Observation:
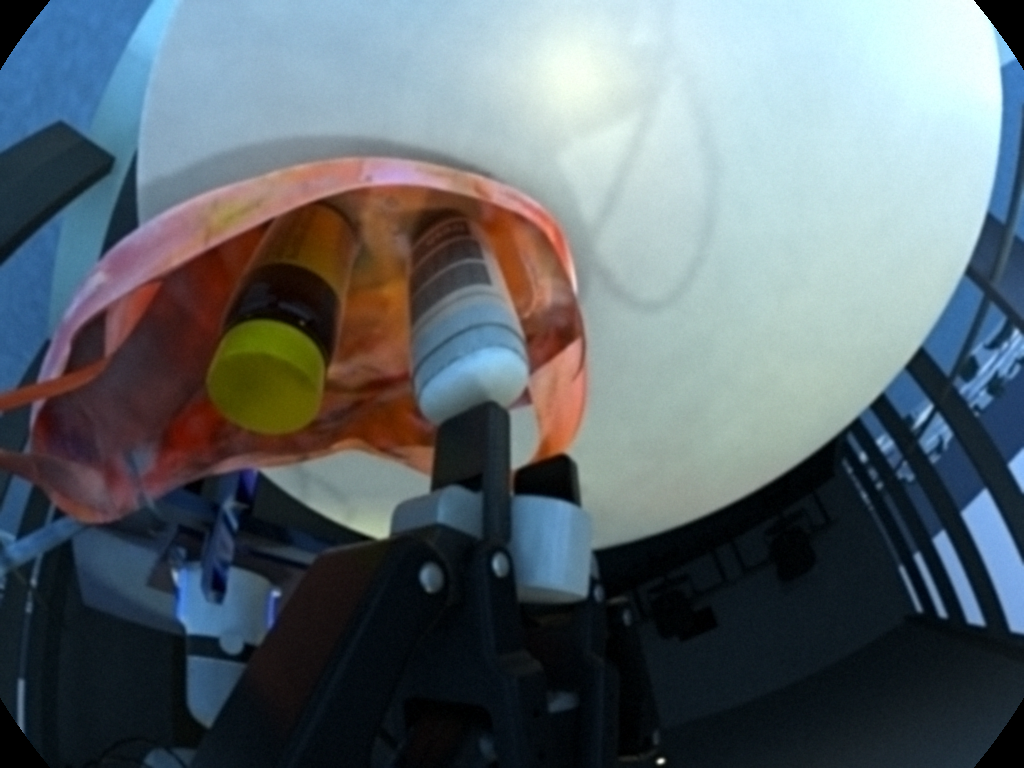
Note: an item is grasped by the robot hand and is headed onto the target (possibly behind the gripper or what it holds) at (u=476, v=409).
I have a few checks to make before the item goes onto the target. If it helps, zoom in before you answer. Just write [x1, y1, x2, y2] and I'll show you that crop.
[370, 310, 670, 610]
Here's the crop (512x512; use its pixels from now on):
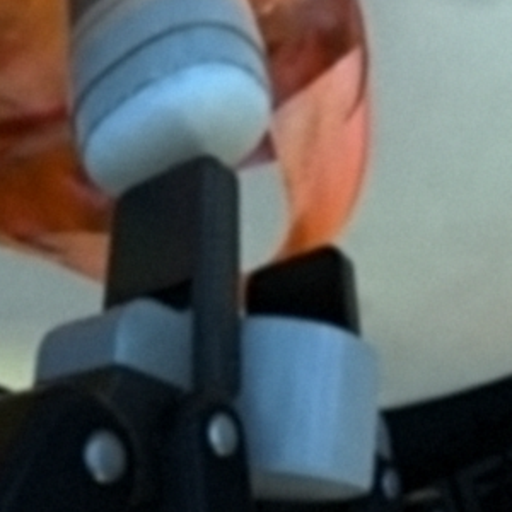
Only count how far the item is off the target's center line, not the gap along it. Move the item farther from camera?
No
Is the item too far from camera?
Yes
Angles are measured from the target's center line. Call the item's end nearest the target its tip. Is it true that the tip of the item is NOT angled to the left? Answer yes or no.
yes
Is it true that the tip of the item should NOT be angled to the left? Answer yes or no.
no
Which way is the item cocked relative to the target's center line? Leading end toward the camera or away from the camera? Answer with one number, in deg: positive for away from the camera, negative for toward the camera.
-6
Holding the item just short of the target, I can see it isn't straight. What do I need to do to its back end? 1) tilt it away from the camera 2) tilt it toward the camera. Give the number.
2
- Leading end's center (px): (242, 356)
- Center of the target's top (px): (182, 170)
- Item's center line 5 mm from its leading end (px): (238, 385)
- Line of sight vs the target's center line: 51°
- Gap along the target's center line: 38.1 mm
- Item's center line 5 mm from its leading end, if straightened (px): (249, 384)
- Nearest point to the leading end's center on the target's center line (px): (220, 356)
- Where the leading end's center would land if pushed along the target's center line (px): (201, 172)
